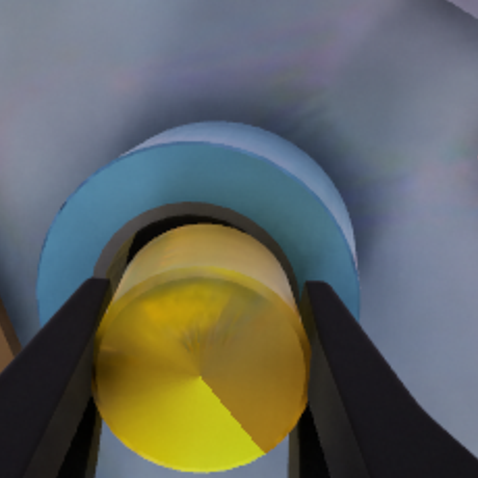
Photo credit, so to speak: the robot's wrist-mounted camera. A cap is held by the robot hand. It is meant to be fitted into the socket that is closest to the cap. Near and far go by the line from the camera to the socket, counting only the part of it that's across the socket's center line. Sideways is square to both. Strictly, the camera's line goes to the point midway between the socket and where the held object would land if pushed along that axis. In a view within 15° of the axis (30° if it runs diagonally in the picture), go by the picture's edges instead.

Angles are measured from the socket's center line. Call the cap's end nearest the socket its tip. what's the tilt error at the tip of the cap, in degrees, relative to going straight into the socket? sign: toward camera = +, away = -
-5.6°
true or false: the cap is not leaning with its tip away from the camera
false
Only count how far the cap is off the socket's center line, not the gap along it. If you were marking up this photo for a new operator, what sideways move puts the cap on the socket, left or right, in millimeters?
Left, 1.8 mm
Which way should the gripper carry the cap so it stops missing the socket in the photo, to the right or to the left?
It should carry it to the left.
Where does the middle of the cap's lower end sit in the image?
[204, 309]
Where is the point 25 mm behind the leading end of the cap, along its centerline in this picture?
[201, 365]
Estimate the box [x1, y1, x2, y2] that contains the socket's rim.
[102, 215, 286, 389]
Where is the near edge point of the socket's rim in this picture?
[232, 223]
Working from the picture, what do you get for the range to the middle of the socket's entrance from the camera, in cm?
13.0 cm
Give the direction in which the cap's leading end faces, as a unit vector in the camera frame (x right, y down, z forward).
[0.05, 0.04, 1.00]
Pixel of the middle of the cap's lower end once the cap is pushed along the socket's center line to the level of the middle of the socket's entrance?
[206, 304]
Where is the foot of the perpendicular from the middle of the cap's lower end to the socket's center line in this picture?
[190, 309]
